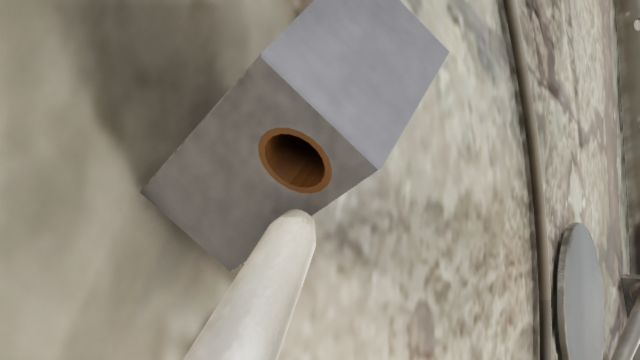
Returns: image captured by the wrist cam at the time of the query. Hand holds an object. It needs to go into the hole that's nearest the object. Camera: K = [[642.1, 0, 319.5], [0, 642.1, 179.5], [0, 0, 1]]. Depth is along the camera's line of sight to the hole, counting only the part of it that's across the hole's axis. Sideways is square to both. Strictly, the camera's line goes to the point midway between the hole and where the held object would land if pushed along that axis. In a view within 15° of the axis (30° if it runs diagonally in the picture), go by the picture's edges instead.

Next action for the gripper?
Swing the object's tail end 5° left and 9° to the far side, pivoting on its leading end. Move the object 7 mm left and 7 mm to the near side. Then guide it straight in.
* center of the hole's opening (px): (294, 161)
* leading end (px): (300, 220)
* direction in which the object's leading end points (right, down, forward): [0.27, -0.56, 0.78]
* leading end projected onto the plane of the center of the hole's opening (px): (311, 204)
